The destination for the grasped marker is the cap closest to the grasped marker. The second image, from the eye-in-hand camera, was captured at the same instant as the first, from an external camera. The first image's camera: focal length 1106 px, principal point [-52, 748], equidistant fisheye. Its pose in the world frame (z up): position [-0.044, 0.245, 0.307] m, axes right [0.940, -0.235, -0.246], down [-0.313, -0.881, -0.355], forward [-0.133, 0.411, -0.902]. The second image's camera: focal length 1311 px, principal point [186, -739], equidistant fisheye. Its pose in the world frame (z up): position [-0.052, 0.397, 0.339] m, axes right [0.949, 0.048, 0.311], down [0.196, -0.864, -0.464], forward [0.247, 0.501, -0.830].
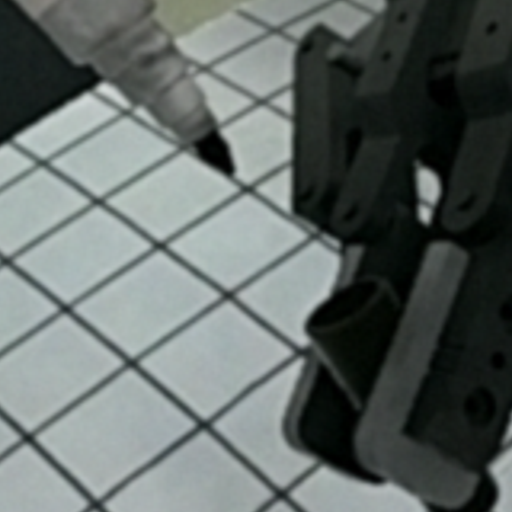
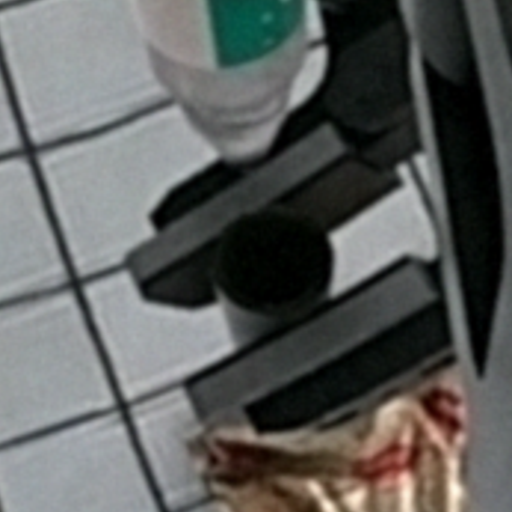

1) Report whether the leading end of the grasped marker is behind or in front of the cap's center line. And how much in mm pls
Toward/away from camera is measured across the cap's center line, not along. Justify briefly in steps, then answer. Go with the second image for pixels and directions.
The second image: leading end at [245, 166], cap at [272, 258]
The first image: leading end at [233, 174], cap at [343, 304]
Let g be the gap along the axis, d the offset away from the second image's camera, and s the offset to the right in the second image
s ≈ -2.1 mm
In the second image it looks 11.2 mm out along the axis: 0.34 g + 0.94 d + 0.02 s = 11.2
In the first image it looks 25.8 mm out along the axis: 0.94 g + 0.33 d + 0.05 s = 25.8
Solving: g = 26.8 mm, d = 2.3 mm
Answer: behind, 2.3 mm

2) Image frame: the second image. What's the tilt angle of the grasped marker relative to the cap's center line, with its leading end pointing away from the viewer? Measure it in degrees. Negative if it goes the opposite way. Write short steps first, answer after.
If it were straight, the grasped marker would be seen about 24° from end-on
It's seen about 26° from end-on
Its back end leans 26 - 24 = 2° away from the viewer, so its leading end points toward the viewer
Answer: -2

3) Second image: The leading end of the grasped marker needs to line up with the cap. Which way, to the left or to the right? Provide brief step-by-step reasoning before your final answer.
Leading end at [245, 166], cap at [272, 258]
Gap along the axis ≈ 26.7 mm
Pushed straight in, it lands at [254, 244]
Its miss has a component of 16.7 px to the left
Scale that way ≈ 7.9 px/mm
Offset = 16.7 / 7.9 = 2.1 mm
Answer: right
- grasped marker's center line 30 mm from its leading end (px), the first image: [107, 22]
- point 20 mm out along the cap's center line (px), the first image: [273, 202]
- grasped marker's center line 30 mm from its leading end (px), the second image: [225, 36]
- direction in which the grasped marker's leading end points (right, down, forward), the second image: [0.10, 0.90, 0.41]
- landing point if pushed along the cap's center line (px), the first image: [328, 308]
